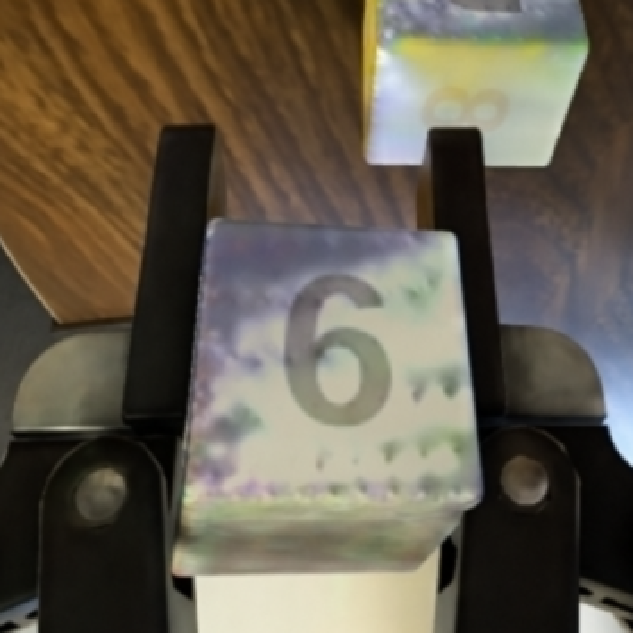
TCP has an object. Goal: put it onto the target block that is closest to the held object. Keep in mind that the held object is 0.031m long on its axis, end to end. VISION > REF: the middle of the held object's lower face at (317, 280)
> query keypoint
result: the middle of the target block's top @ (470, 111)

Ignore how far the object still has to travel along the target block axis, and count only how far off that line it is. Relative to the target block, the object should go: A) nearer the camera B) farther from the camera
A

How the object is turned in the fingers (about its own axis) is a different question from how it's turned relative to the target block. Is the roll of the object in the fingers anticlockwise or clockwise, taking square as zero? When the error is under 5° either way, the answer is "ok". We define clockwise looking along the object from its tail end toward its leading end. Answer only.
clockwise

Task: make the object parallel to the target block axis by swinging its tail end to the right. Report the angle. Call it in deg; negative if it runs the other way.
-1

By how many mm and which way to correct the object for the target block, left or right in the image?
22 mm right

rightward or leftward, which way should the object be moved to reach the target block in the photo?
rightward

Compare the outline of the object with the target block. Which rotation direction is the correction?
Counterclockwise

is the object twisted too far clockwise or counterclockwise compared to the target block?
clockwise
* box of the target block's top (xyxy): [363, 41, 592, 169]
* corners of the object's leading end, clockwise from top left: (208, 212), (458, 228), (404, 335), (193, 326)
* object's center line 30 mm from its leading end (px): (315, 536)
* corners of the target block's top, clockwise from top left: (375, 41), (592, 47), (549, 169), (363, 167)
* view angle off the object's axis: 63°
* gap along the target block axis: 25 mm
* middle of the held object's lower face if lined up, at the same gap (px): (487, 268)
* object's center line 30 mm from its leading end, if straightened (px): (311, 536)
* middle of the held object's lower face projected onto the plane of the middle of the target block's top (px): (320, 121)
